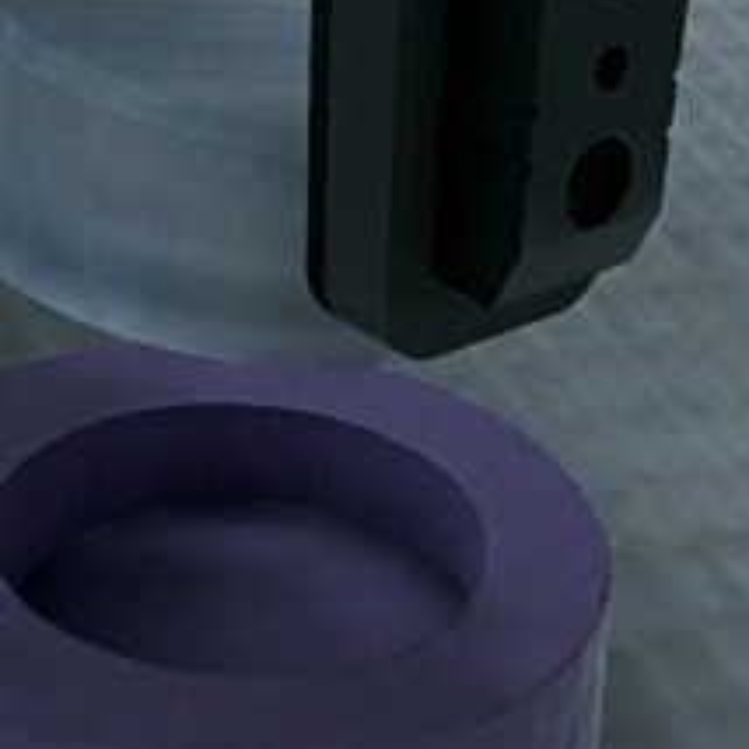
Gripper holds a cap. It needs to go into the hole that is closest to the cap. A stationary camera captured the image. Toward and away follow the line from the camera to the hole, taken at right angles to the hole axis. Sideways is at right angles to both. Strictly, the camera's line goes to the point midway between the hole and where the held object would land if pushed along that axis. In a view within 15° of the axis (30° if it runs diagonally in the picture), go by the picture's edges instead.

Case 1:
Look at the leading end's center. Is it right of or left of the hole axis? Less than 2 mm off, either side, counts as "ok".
ok
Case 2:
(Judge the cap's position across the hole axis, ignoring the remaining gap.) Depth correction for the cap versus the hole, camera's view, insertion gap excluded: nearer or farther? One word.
nearer
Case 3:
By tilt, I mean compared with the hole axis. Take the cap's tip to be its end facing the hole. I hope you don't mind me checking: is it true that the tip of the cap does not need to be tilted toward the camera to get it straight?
Yes
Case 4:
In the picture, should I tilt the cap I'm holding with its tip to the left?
No
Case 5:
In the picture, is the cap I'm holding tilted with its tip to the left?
Yes
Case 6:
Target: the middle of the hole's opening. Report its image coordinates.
(249, 531)
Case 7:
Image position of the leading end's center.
(225, 270)
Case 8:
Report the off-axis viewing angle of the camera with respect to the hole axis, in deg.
52°
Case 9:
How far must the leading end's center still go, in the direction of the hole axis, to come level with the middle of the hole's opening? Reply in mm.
21.3 mm
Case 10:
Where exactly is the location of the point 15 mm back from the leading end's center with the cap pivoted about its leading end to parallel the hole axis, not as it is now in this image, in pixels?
(211, 76)
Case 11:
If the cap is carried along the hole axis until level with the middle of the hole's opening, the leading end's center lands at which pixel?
(241, 505)
